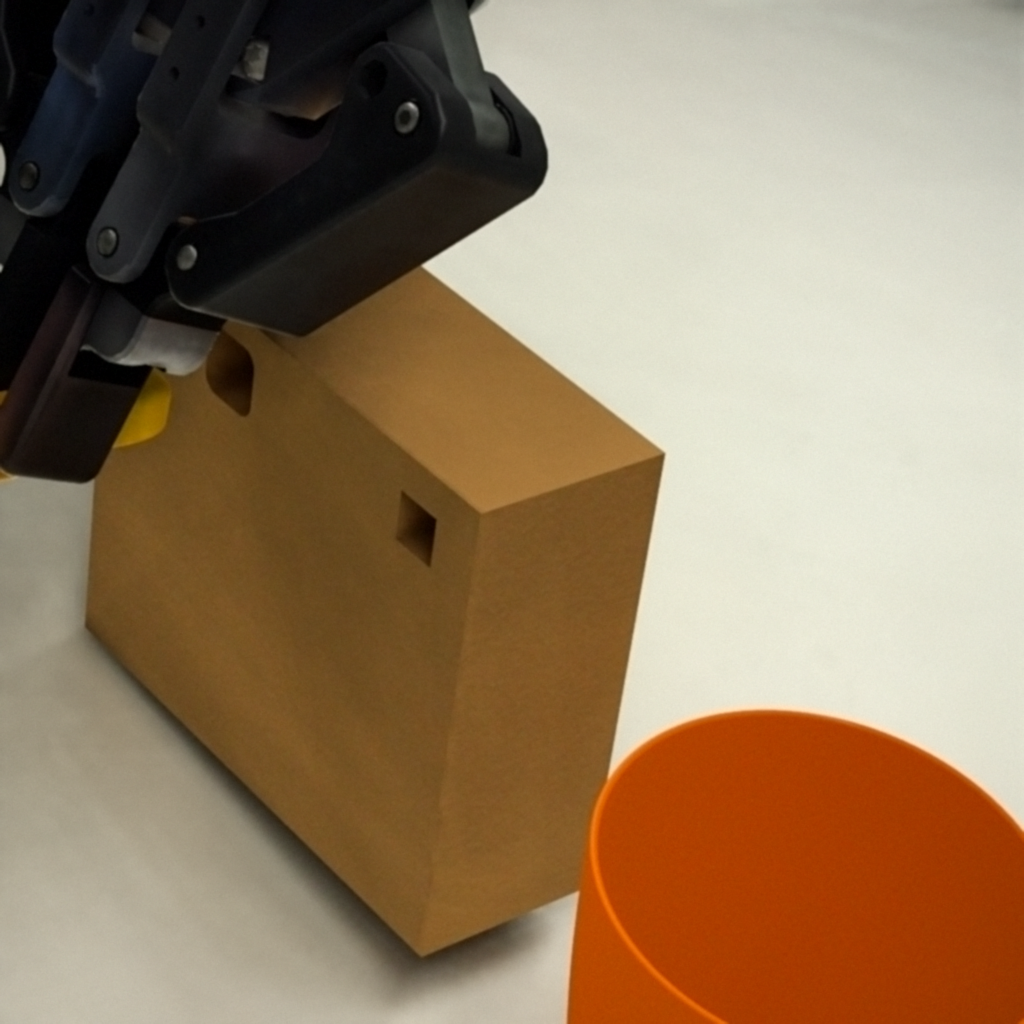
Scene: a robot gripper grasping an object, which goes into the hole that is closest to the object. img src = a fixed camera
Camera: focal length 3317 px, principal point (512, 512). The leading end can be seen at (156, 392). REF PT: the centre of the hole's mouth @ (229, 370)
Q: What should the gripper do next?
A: Roll the object 6° counterclockwise, as seen from its tail end. Then push it straight in.
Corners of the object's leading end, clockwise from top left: (143, 349), (178, 385), (168, 435), (134, 400)
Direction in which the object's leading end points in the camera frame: [0.77, -0.25, 0.59]
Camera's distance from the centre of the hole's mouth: 58.6 cm
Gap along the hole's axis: 15 mm
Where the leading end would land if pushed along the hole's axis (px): (229, 372)
